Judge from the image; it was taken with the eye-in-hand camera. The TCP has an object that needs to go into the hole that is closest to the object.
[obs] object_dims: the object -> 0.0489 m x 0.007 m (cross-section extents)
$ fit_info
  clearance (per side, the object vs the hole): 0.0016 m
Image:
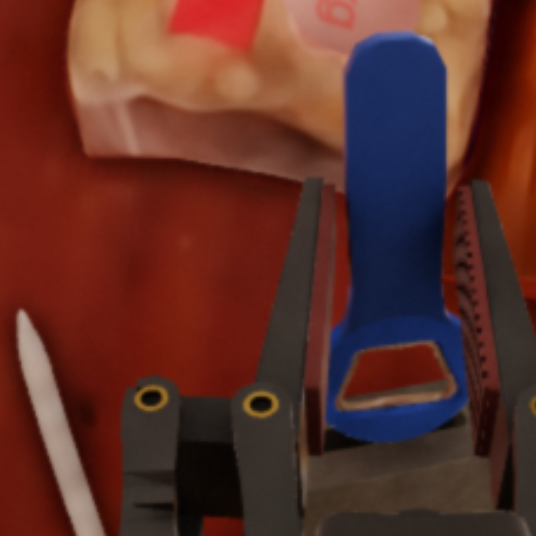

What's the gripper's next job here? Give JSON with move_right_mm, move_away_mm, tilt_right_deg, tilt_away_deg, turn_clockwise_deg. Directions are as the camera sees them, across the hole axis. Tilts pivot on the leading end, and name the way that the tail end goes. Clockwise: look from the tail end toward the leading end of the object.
{"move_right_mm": -2.8, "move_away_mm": 10.0, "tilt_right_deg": 1, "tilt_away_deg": 1, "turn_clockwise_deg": -6}
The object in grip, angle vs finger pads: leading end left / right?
Right
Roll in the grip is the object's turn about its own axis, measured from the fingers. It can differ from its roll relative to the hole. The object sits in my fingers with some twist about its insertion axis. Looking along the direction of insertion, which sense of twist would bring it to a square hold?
Clockwise
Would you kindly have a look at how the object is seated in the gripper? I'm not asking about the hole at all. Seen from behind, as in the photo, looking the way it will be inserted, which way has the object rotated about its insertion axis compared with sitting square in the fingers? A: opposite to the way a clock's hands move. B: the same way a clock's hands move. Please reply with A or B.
A
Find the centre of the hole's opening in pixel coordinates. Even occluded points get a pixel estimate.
[386, 429]
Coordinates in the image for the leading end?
[395, 435]
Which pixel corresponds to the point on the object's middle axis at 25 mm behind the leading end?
[395, 373]
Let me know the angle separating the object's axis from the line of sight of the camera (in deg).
46
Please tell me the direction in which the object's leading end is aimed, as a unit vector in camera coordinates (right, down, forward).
[0.00, 0.91, 0.42]
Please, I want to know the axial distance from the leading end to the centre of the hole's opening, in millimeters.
6.8
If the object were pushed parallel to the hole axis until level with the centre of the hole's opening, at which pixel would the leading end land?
[395, 451]
